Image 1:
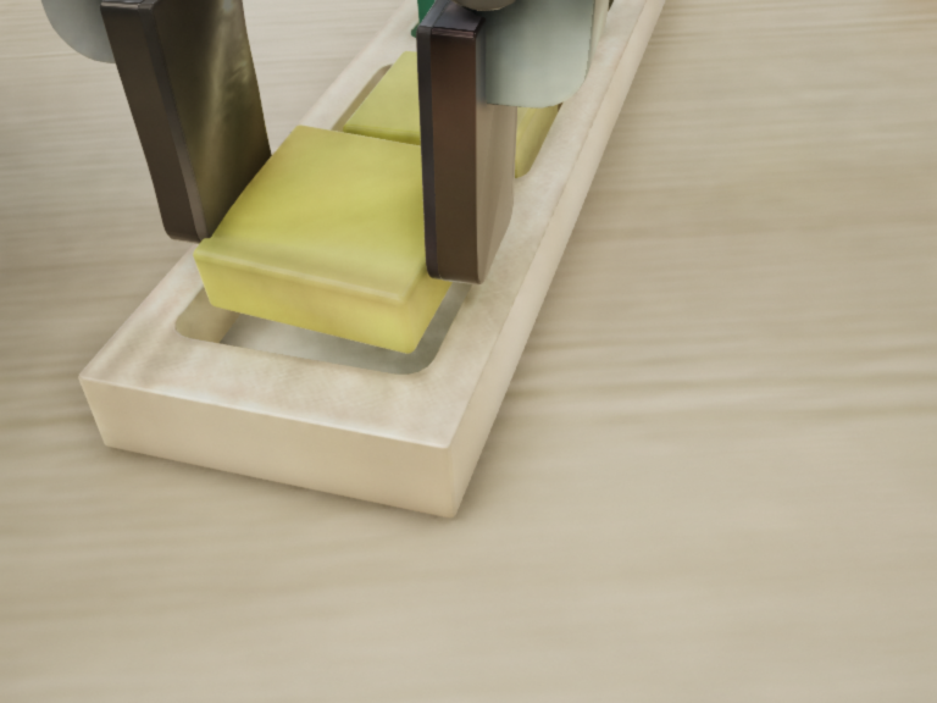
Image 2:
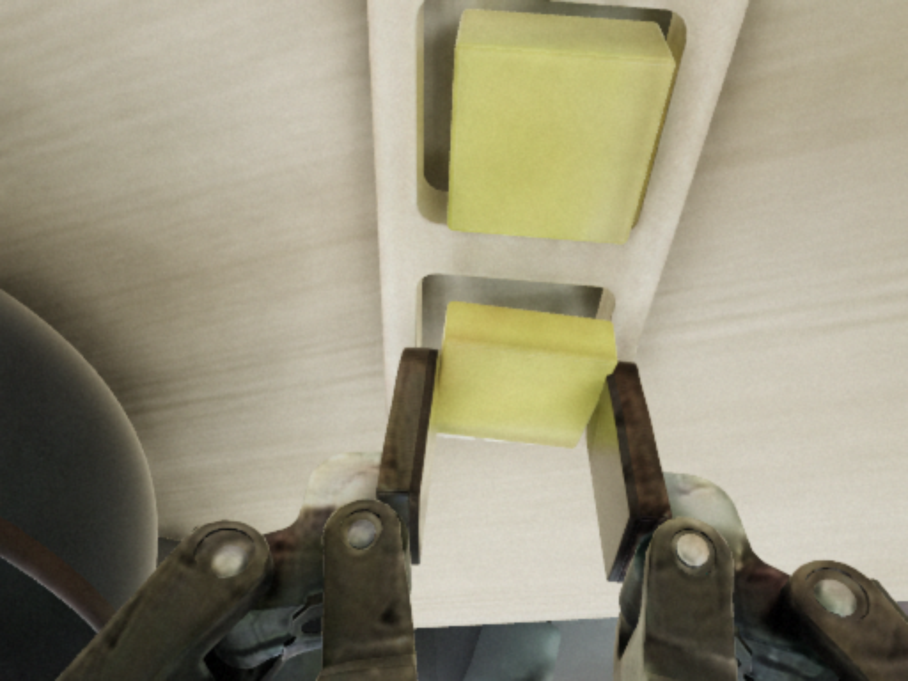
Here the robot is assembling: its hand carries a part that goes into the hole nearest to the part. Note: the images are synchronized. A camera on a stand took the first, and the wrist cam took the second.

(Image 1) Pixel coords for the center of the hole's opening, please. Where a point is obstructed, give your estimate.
(344, 272)
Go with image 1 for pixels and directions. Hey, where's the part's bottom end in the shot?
(356, 259)
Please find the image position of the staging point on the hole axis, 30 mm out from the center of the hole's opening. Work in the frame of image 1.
(315, 90)
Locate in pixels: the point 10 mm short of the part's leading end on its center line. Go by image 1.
(345, 207)
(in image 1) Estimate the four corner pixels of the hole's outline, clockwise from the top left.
(281, 189), (505, 218), (425, 379), (163, 333)
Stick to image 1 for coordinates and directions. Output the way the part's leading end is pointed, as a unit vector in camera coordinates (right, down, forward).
[0.07, 0.67, 0.74]
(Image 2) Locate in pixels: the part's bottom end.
(516, 359)
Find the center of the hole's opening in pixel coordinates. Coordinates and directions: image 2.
(507, 352)
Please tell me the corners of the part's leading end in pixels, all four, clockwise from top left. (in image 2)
(448, 297), (614, 318), (573, 410), (433, 393)
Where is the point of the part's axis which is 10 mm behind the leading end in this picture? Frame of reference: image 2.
(516, 397)
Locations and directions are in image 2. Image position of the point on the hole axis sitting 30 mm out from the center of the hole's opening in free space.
(504, 467)
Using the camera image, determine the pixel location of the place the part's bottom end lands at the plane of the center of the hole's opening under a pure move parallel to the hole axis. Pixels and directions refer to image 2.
(516, 351)
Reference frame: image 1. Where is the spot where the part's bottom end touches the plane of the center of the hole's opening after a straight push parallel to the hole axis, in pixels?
(358, 271)
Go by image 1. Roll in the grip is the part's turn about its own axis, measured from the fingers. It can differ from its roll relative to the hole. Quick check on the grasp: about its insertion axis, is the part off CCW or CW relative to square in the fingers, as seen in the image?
CW
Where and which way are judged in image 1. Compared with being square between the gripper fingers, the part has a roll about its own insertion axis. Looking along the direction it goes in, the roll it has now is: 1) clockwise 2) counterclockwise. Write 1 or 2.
1
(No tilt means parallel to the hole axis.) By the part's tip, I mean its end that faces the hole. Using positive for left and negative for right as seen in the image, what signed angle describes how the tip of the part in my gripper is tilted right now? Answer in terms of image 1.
-2°
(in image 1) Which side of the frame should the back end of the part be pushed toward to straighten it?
Right
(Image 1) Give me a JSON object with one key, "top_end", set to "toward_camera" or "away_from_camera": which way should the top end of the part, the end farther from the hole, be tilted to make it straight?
{"top_end": "away_from_camera"}
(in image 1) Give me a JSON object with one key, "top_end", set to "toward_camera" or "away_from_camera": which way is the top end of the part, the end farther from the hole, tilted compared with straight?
{"top_end": "toward_camera"}
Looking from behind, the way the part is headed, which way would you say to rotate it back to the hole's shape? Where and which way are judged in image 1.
Counterclockwise.
